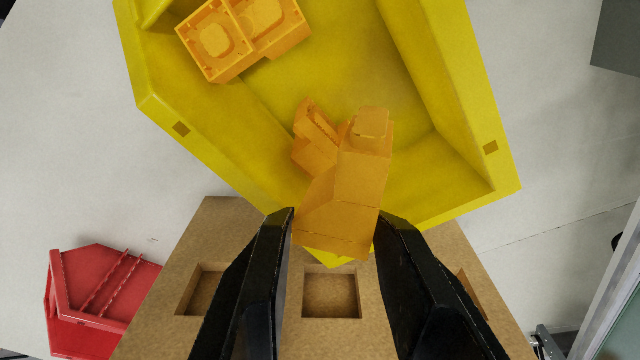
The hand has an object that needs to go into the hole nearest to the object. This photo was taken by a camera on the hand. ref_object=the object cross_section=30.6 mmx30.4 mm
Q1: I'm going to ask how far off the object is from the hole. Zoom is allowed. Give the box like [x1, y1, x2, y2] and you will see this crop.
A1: [110, 10, 460, 360]
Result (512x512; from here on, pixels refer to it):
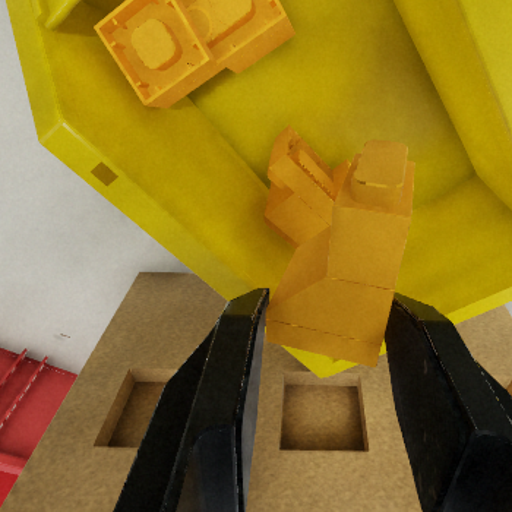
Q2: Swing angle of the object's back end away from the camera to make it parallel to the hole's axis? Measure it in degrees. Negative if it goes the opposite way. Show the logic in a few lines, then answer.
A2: Leading end at (331, 314)
50 mm back along its center line: (347, 156)
If it were straight, that would be at (343, 157)
The difference has a component of 1.1 px away from the camera
At about 1.78 px/mm, that's 1.1 / 1.78 = 0.6 mm
Its back end leans asin(0.6 / 50) = 1° that way, so its leading end points toward the camera
Final answer: -1
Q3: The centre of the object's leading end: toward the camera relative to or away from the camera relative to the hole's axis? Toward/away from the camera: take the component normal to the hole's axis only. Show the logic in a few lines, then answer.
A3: Leading end at (331, 314), hole at (322, 407)
Gap along the axis ≈ 69.2 mm
Pushed straight in, it lands at (322, 429)
Its miss has a component of 22.2 px toward the camera
Scale that way ≈ 2.27 px/mm
Offset = 22.2 / 2.27 = 9.8 mm
Final answer: Toward
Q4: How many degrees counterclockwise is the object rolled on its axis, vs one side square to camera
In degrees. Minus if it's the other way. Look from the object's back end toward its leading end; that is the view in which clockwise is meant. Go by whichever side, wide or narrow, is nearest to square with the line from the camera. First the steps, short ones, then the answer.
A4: Across its leading end, its midline runs from (283, 304) to (381, 325)
Square to the camera, that would run from (281, 308) to (382, 320)
So it's rolled about 8° clockwise
Final answer: -8
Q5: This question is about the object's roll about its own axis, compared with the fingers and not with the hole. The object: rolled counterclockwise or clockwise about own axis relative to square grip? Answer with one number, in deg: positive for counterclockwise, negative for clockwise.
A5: -16
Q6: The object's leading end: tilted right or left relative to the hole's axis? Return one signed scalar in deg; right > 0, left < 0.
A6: -1
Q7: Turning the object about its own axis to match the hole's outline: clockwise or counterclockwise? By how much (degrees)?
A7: 14° counterclockwise
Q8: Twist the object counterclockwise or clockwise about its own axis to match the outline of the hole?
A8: Counterclockwise
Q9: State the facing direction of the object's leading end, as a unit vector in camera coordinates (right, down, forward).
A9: [-0.03, 0.81, 0.59]
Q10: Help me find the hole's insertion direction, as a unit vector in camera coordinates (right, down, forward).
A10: [-0.01, 0.80, 0.60]
